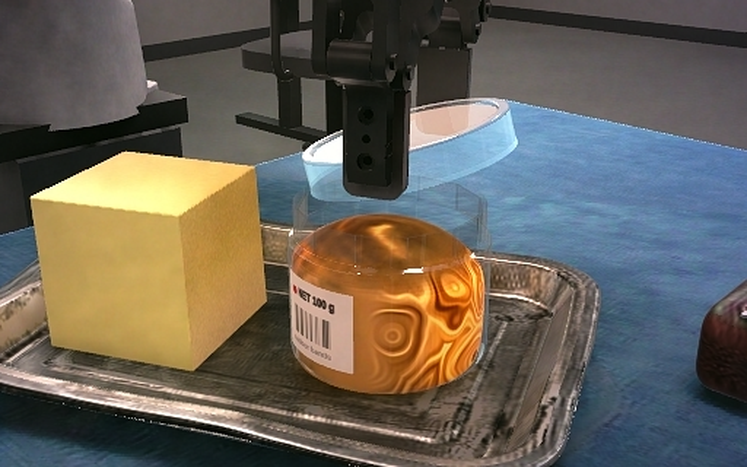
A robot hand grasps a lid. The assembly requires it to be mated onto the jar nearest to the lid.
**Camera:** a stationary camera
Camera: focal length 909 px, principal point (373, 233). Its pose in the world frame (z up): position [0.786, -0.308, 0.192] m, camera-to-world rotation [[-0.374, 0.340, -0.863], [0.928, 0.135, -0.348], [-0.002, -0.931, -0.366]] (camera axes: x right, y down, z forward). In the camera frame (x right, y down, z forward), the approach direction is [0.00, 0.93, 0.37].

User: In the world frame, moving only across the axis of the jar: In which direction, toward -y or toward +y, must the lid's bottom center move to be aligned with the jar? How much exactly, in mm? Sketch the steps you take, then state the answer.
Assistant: Move to the right ≈ -8.8 mm, along [-0.34, 0.94, 0.00]
Move away from the viewer ≈ 2.5 mm, along [-0.94, -0.34, 0.00]
y: -8.8 × 0.94 + 2.5 × -0.34 = -9.1 mm
Answer: 9.1 mm -y
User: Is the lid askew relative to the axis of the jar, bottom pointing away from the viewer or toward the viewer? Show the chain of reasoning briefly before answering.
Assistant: Bottom at (412, 164)
10 mm back along its center line: (406, 140)
If it were straight, that would be at (413, 139)
The difference has a component of 0.5 px away from the viewer
At about 0.69 px/mm, that's 0.5 / 0.69 = 0.7 mm
Its top leans asin(0.7 / 10) = 4° that way, so its bottom points toward the viewer
Answer: Toward
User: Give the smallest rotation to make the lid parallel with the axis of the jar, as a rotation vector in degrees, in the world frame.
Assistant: [-15, -1, 0]
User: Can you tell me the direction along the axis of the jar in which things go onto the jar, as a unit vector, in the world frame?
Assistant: [0.00, 0.00, -1.00]
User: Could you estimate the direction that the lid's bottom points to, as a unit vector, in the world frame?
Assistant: [-0.02, 0.26, -0.97]
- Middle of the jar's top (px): (390, 203)
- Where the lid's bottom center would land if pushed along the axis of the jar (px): (412, 205)
